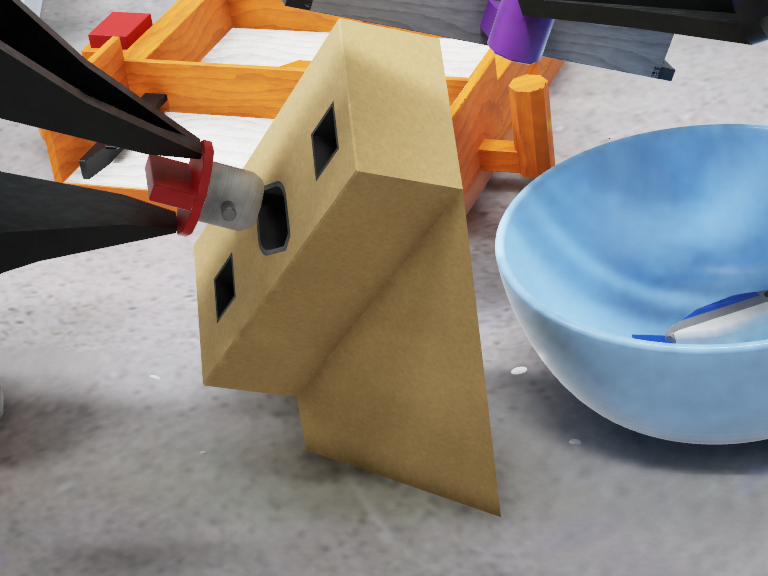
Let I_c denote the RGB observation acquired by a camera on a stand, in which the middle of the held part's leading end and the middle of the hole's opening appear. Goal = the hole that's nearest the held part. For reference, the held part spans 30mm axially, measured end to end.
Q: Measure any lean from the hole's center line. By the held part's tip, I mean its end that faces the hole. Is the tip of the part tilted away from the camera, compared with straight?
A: No

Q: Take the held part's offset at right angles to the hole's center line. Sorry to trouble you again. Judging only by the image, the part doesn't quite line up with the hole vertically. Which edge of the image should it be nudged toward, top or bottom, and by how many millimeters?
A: Bottom, 3.2 mm

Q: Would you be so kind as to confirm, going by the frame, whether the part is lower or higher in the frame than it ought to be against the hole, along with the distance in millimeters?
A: Higher, 3.2 mm

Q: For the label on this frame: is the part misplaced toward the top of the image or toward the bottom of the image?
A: Top

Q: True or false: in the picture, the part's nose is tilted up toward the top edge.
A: False

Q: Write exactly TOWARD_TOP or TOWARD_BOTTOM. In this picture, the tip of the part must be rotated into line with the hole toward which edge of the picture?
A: TOWARD_TOP

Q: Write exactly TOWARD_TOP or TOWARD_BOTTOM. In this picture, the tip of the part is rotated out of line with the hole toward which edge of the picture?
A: TOWARD_BOTTOM

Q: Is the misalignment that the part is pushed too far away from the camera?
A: No
